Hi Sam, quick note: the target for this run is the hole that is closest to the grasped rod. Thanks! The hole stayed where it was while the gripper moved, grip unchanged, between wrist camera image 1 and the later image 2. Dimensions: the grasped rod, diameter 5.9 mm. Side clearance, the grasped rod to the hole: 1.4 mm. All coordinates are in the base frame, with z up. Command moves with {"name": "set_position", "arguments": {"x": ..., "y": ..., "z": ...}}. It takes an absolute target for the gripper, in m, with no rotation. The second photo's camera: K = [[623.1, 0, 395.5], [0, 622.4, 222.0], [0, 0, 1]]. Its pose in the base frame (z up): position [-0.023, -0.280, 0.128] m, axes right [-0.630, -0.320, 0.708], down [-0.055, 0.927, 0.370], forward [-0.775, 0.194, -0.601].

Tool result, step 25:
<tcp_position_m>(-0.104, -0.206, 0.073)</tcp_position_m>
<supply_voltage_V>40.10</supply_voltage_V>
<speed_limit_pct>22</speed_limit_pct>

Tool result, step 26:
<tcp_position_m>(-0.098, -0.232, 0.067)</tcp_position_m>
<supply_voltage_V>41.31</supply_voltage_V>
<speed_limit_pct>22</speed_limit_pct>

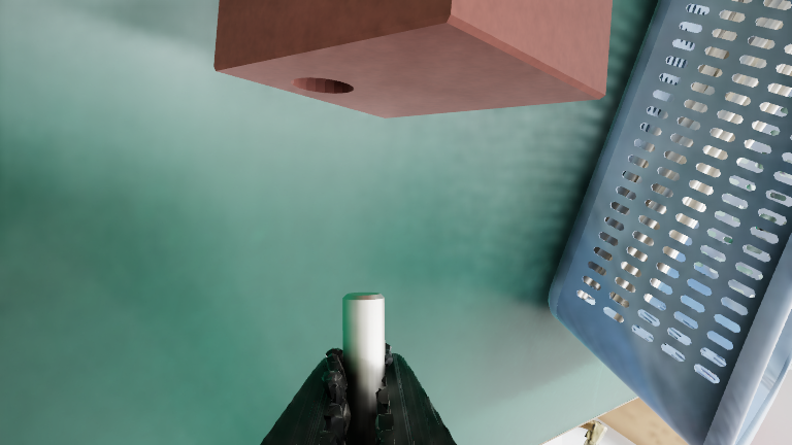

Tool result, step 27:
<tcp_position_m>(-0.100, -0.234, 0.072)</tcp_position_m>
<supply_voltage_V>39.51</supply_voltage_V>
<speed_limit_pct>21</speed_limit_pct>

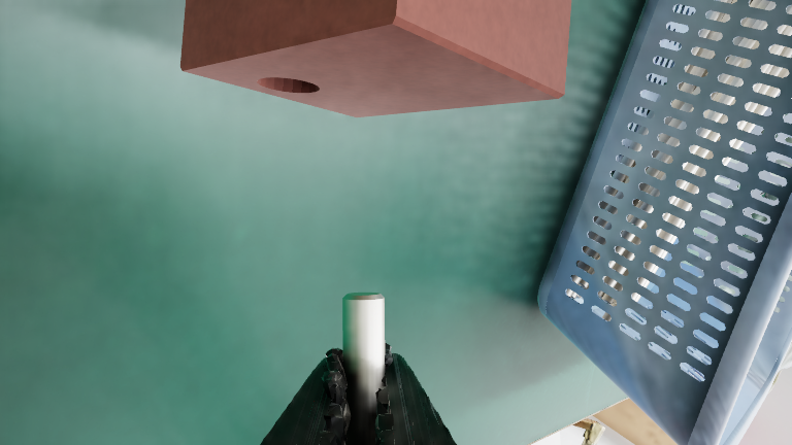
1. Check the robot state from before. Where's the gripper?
(-0.100, -0.234, 0.072)
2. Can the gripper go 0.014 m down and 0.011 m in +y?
{"name": "set_position", "arguments": {"x": -0.100, "y": -0.223, "z": 0.058}}
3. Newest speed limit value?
21%
